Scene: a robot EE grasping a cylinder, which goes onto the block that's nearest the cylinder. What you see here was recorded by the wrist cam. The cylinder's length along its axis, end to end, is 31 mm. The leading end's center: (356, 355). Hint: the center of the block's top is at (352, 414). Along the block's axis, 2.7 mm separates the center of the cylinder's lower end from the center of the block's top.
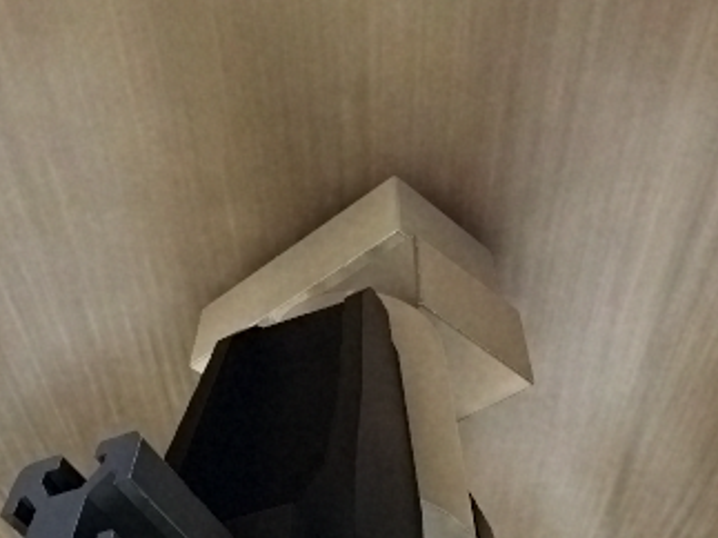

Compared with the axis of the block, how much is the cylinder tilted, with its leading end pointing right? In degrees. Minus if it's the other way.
-1
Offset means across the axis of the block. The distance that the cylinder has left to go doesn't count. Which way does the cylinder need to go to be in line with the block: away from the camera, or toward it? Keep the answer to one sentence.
It needs to go away from the camera.
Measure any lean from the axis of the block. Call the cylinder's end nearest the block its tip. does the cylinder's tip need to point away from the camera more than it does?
no
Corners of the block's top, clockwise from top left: (188, 440), (421, 302), (538, 385), (301, 498)
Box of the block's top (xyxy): [188, 302, 538, 498]
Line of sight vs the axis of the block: 60°
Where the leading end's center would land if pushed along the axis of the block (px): (356, 340)
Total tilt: 7°
